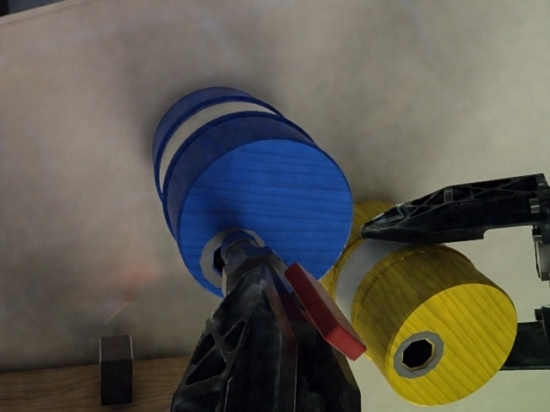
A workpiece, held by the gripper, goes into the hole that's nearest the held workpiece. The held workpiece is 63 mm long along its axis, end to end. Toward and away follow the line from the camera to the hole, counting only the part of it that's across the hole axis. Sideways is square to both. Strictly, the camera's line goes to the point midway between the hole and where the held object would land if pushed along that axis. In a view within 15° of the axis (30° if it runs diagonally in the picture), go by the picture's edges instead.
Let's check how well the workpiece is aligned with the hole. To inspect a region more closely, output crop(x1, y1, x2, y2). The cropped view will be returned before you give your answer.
crop(180, 180, 320, 320)
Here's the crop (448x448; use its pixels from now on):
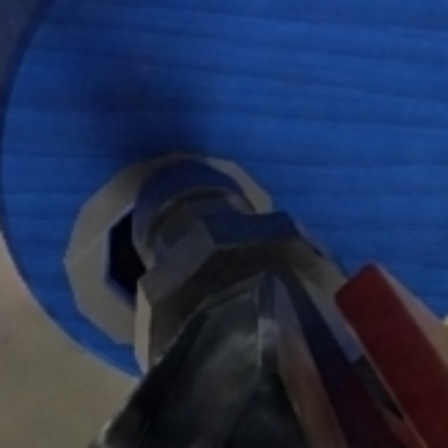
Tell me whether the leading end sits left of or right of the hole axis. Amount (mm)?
right, 3 mm
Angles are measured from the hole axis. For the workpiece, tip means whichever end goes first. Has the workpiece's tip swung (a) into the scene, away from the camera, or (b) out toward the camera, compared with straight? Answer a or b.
b
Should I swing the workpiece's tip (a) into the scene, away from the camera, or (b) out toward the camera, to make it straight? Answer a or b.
a
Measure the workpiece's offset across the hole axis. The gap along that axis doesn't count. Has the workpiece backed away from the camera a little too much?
No
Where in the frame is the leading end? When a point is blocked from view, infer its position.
(179,200)
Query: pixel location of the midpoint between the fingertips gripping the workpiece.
(323,338)
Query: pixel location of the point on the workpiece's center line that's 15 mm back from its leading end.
(223,280)
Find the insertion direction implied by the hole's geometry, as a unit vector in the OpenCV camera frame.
[-0.28, -0.36, 0.89]
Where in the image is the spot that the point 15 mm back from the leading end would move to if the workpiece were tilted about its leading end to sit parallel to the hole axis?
(215,268)
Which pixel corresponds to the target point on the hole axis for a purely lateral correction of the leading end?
(179,262)
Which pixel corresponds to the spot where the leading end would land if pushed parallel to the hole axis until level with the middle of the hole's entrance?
(175,191)
